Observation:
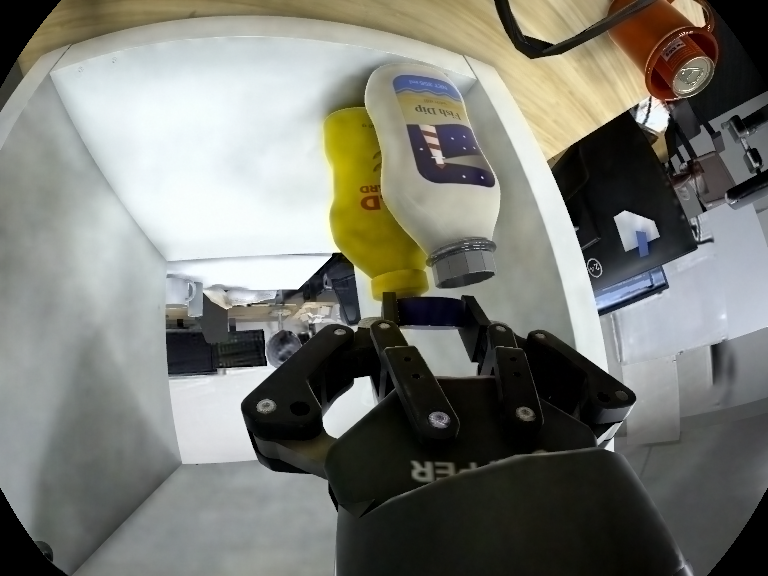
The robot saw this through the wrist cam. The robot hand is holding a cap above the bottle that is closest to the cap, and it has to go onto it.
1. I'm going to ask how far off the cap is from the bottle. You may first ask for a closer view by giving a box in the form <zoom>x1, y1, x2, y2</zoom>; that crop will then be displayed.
<zoom>300, 160, 550, 410</zoom>
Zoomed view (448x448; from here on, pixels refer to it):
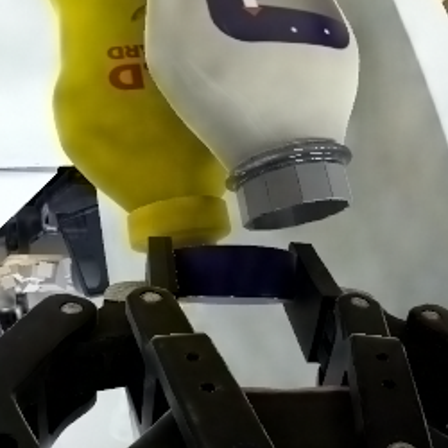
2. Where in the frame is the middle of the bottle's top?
[298, 215]
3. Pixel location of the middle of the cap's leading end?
[231, 255]
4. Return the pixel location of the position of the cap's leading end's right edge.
[296, 254]
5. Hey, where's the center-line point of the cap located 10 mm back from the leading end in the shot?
[230, 287]
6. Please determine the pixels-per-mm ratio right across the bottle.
3.3
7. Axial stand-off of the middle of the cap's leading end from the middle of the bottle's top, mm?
6.6 mm
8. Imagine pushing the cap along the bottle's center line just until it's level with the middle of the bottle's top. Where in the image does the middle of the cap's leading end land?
[227, 234]
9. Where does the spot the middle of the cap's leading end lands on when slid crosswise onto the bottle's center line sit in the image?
[303, 237]
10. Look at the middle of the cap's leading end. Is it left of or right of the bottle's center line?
left
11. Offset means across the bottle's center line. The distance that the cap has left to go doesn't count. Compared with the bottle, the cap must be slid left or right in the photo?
Right
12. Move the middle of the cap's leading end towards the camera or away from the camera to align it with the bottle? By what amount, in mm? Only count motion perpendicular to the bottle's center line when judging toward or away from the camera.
Hard to tell from this view: somewhere between 13.0 mm towards and 2.0 mm towards. A closer look or another angle would help.
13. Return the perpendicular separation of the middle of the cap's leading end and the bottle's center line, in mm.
23.3 mm
